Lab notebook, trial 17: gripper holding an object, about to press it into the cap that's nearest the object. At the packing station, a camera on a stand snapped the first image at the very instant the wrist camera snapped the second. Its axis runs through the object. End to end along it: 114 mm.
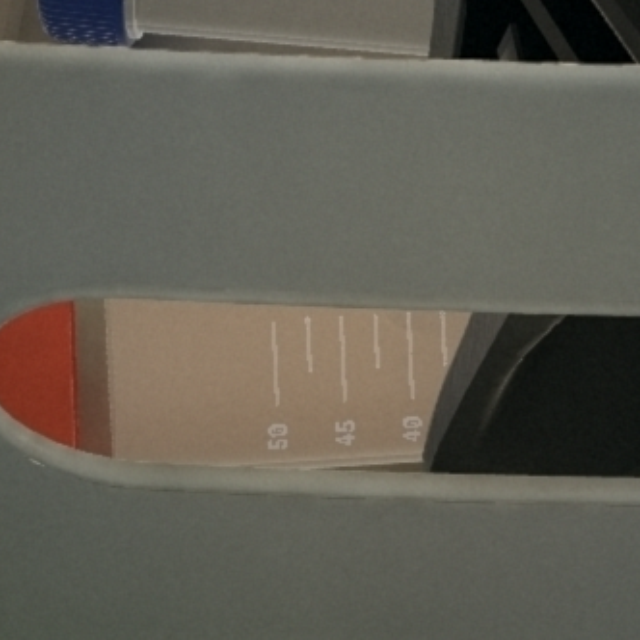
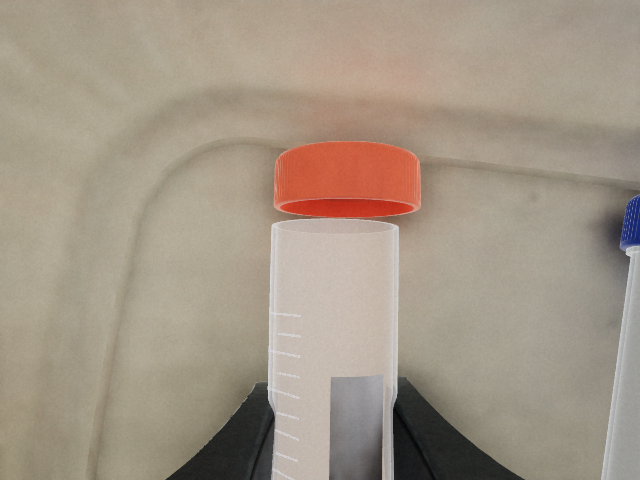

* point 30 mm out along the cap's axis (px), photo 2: (345, 335)
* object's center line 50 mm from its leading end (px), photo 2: (331, 446)
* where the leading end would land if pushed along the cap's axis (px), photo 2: (335, 208)
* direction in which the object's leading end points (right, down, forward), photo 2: [0.02, -1.00, 0.09]
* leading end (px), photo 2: (334, 227)
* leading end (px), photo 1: (110, 361)
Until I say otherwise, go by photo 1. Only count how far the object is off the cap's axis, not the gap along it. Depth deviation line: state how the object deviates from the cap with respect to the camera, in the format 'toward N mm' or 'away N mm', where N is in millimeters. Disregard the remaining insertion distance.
toward 3.0 mm
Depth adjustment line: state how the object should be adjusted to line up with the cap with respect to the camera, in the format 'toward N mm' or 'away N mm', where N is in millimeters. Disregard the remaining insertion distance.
away 3.0 mm
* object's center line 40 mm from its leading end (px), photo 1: (428, 345)
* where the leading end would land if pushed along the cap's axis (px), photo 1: (73, 362)
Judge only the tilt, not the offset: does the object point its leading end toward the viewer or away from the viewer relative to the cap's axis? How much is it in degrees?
away, 1°
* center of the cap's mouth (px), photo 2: (346, 209)
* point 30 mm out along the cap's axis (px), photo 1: (311, 345)
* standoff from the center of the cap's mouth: 4.6 mm
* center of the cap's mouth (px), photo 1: (73, 354)
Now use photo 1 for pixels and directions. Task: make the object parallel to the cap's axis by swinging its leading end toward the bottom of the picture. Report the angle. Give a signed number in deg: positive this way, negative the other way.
-1
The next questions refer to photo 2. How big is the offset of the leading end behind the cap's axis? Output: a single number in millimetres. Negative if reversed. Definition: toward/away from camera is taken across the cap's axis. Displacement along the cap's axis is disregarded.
-1.5
